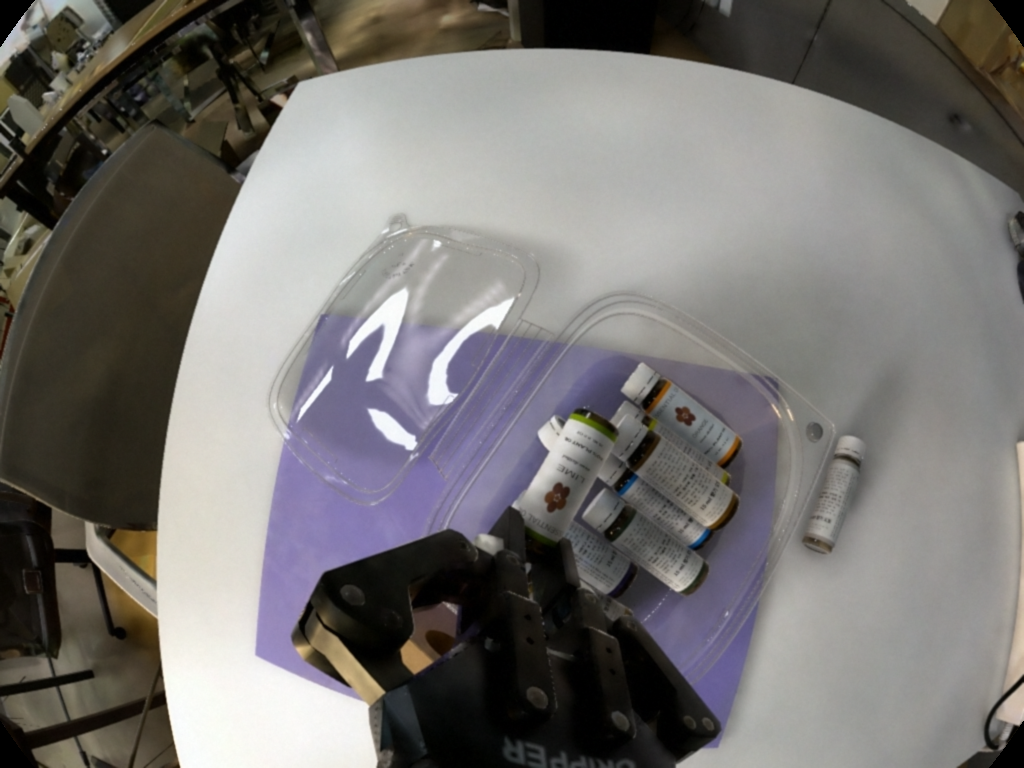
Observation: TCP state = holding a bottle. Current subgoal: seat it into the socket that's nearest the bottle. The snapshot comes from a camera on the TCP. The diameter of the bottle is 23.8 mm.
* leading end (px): (519, 555)
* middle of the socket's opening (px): (451, 648)
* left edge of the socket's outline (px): (426, 631)
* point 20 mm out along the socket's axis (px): (474, 615)
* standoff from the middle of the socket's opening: 54 mm
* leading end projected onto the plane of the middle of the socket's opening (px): (455, 648)
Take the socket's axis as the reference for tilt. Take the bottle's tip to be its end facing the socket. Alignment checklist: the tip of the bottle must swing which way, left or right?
left
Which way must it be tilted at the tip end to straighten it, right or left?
left
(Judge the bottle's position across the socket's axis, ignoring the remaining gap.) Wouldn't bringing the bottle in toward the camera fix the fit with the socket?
Yes
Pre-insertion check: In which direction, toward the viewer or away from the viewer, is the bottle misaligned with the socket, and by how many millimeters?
Away from the viewer, 3 mm
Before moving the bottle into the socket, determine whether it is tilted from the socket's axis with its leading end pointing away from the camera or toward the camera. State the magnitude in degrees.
away, 1°
